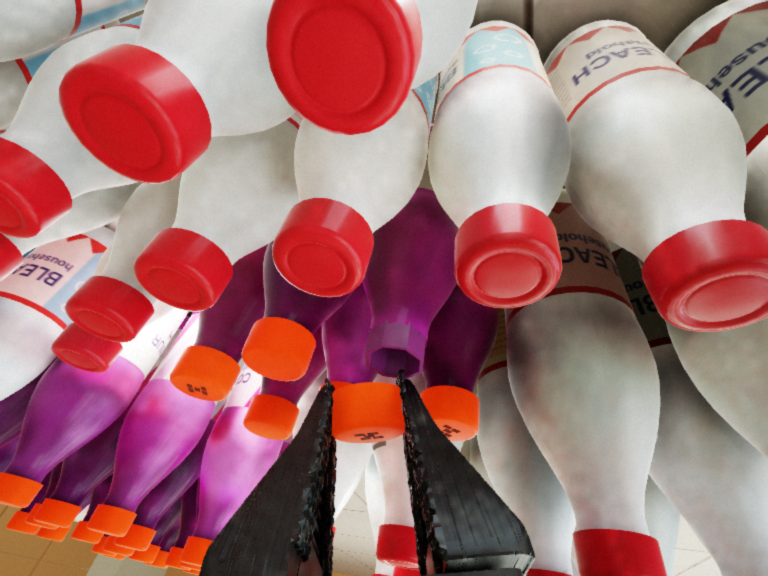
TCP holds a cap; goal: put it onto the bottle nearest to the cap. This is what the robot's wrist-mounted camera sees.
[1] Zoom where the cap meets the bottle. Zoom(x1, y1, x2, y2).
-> zoom(300, 320, 460, 480)
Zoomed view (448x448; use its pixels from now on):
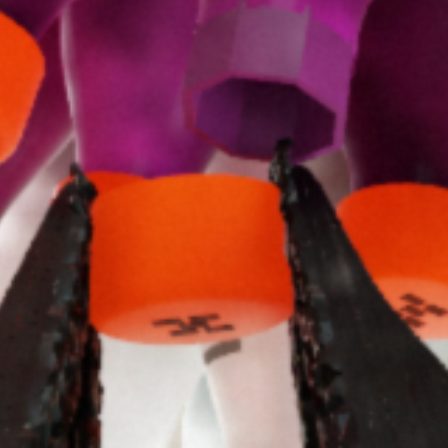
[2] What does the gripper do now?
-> Tilt the cap's tail end 14° left and 7° closer to the camera, pivoting on its leading end. Move the cap 8.3 mm right and 14.0 mm closer to the camera. Then slide it straight on.
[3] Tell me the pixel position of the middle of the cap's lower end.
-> (188, 210)
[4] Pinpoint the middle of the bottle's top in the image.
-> (263, 120)
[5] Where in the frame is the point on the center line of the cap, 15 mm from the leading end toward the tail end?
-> (193, 317)
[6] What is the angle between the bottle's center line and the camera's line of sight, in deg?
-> 59°
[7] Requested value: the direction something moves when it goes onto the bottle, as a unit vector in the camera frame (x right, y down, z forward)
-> [0.16, -0.73, 0.67]
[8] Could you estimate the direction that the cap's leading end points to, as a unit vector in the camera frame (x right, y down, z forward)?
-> [-0.07, -0.83, 0.56]
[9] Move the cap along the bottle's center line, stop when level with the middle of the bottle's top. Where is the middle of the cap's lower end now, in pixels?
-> (199, 157)
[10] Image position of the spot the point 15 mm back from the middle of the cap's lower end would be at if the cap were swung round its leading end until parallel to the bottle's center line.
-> (168, 311)
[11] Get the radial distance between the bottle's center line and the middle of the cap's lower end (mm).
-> 16.2 mm
